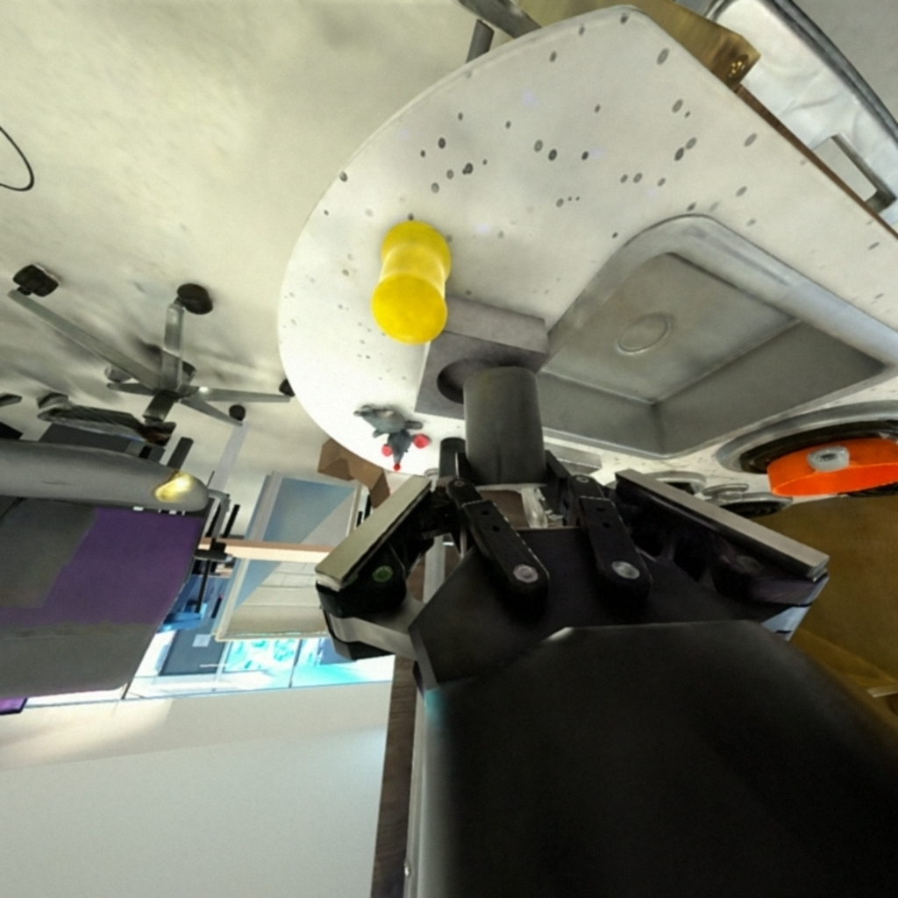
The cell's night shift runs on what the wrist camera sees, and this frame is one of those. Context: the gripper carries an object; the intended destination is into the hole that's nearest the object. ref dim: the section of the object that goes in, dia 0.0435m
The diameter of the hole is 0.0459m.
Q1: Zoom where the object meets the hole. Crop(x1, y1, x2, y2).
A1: crop(400, 280, 650, 530)
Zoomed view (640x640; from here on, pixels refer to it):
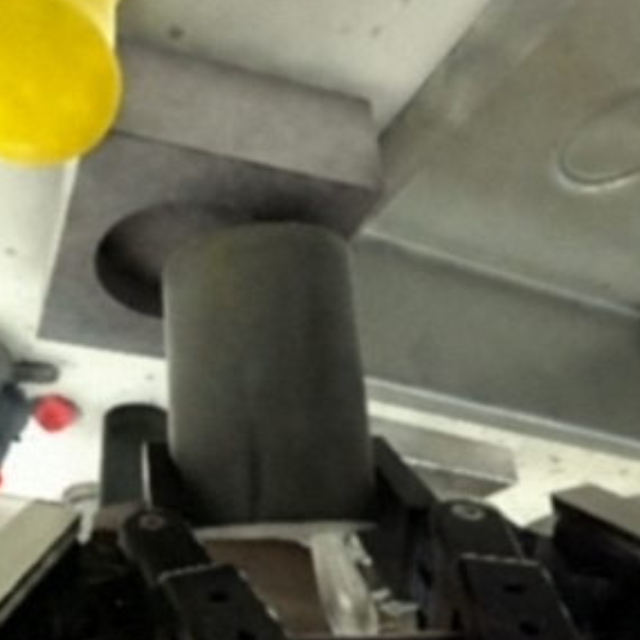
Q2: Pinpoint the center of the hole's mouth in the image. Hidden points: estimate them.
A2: [184, 267]
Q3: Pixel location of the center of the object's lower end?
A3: [254, 267]
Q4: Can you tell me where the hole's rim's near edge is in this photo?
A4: [178, 200]
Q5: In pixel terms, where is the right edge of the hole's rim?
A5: [277, 261]
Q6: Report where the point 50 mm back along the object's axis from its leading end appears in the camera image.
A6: [271, 478]
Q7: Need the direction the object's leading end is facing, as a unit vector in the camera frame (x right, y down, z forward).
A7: [-0.03, -0.98, 0.21]
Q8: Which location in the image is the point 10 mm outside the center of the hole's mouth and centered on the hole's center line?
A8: [184, 299]
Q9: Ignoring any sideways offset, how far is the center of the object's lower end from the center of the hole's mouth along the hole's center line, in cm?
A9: 0.77 cm
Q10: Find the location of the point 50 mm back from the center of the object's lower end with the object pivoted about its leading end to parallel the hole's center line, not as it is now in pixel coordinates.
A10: [266, 461]
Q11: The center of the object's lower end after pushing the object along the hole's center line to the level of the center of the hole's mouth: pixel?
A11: [253, 242]
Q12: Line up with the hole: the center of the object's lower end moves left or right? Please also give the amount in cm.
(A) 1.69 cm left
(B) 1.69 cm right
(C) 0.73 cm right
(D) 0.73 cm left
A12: A
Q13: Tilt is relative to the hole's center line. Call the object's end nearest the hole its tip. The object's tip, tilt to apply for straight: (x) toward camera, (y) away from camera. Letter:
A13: y
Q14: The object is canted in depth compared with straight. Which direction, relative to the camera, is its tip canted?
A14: Toward the camera
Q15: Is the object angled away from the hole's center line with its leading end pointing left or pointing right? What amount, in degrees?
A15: left, 2°
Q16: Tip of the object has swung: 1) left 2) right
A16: 1
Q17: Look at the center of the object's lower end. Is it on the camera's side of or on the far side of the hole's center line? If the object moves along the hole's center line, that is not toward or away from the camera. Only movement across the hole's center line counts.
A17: camera's side
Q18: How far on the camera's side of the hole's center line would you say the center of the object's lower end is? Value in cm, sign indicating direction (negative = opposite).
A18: +0.77
